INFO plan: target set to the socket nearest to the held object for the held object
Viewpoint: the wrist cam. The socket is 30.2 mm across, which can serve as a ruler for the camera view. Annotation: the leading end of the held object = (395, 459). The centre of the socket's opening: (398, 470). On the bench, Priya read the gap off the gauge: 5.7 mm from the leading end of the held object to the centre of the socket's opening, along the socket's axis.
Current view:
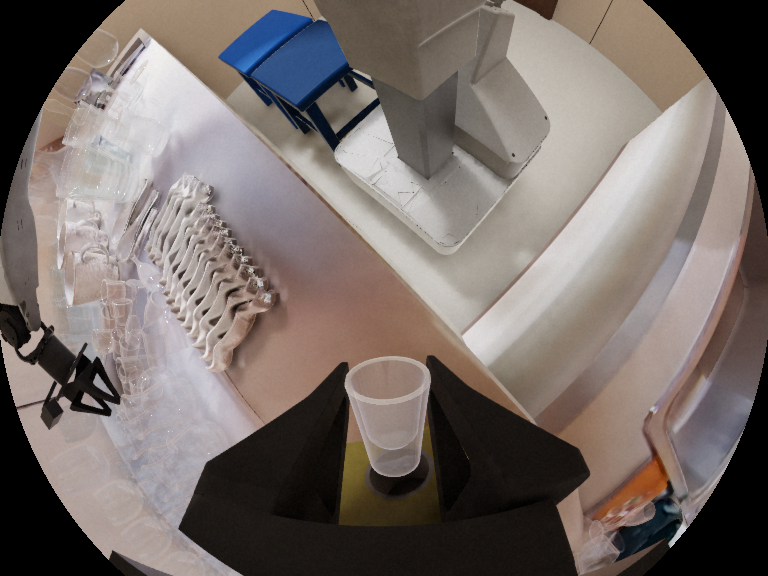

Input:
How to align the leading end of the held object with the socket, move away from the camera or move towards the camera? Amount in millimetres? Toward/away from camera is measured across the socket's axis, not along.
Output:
towards, 3.6 mm
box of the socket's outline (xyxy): [369, 448, 429, 495]
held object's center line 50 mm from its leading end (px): (387, 377)
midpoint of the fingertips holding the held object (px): (387, 370)
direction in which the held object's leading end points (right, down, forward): [0.08, 0.97, 0.23]
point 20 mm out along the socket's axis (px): (387, 446)
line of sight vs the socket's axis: 38°
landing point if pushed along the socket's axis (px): (397, 465)
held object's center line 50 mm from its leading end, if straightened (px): (362, 382)
